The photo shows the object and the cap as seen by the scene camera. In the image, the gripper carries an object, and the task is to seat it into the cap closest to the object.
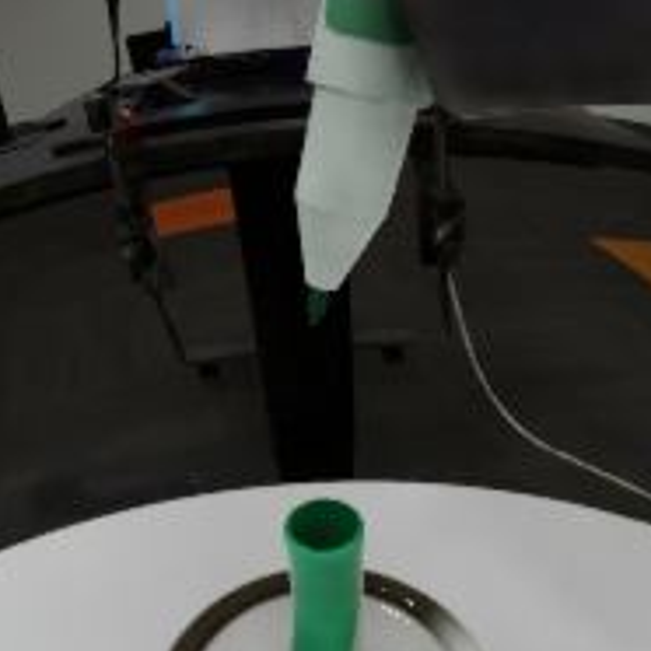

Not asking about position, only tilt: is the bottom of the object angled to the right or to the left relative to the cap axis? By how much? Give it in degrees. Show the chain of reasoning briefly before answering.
Bottom at [312, 327]
30 mm back along its center line: [381, 39]
If it were straight, that would be at [284, 31]
The difference has a component of 96.5 px to the right
At about 12.82 px/mm, that's 96.5 / 12.82 = 7.5 mm
Its tail end leans asin(7.5 / 30) = 14° that way, so its bottom points to the left
So: Left, 14 degrees

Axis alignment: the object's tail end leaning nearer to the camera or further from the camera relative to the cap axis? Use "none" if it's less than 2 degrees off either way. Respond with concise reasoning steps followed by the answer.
If it were straight, the object would be seen about 62° from end-on
It's seen about 62° from end-on
Its tail end leans 62 - 62 = 0°
So: none

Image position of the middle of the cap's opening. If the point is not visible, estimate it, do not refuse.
[323, 524]

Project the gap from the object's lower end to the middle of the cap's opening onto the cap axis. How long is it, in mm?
29.7 mm

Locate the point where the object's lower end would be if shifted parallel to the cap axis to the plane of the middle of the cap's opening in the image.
[324, 524]
